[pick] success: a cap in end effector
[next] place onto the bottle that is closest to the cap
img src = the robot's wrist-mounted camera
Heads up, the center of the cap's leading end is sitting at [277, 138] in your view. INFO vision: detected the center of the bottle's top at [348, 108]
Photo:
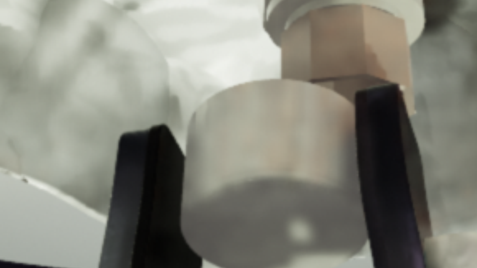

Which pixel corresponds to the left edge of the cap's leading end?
[187, 140]
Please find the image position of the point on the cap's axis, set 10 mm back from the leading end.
[276, 188]
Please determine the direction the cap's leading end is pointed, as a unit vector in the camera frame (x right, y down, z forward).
[0.00, -0.69, 0.72]
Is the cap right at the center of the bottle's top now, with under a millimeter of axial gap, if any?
no
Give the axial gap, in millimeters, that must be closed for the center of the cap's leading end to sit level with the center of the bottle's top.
9.4 mm
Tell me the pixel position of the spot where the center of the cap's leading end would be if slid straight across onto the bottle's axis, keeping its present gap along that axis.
[351, 156]
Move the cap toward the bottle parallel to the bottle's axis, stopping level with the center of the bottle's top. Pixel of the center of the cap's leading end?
[277, 88]
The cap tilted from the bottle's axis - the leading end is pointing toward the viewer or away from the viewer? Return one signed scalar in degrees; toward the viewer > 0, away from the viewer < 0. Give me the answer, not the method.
-12.3
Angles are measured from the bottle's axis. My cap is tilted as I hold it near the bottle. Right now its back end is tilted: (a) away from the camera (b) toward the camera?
b
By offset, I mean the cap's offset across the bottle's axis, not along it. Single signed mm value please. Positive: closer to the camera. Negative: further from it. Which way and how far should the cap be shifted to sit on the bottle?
-8.0
